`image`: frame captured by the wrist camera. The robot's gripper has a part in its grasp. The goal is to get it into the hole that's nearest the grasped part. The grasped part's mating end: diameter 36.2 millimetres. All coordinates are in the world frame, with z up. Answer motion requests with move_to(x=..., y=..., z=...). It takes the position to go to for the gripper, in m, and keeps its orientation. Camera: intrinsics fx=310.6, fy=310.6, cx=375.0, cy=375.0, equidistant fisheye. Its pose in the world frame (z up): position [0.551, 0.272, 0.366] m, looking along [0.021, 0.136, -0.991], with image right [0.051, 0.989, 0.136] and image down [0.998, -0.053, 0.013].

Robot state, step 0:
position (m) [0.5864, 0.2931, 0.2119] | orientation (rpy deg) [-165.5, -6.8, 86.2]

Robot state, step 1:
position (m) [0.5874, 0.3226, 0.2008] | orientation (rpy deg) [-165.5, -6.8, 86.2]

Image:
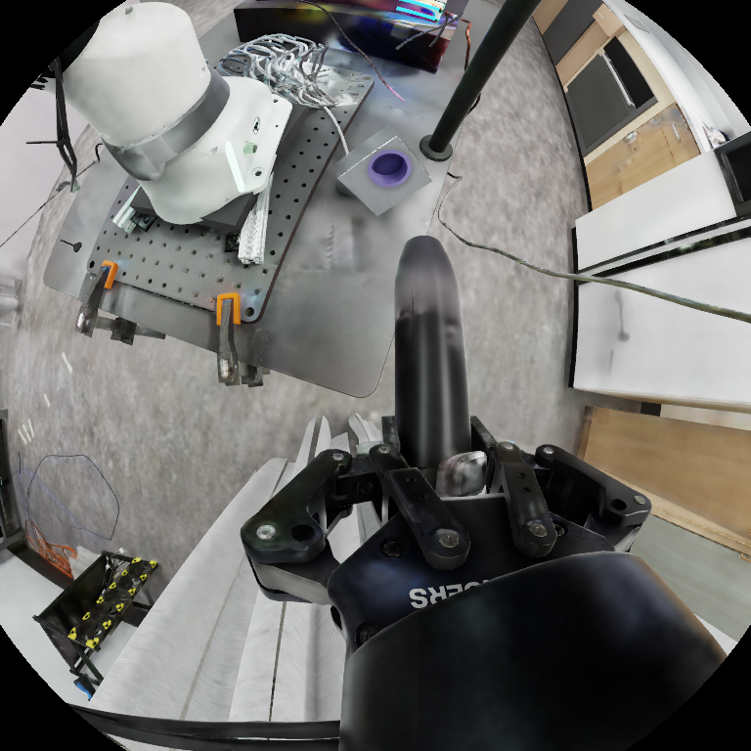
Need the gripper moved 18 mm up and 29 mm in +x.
move_to(x=0.6164, y=0.3226, z=0.2188)
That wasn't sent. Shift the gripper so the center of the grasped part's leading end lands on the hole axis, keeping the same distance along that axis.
move_to(x=0.5935, y=0.3242, z=0.1897)
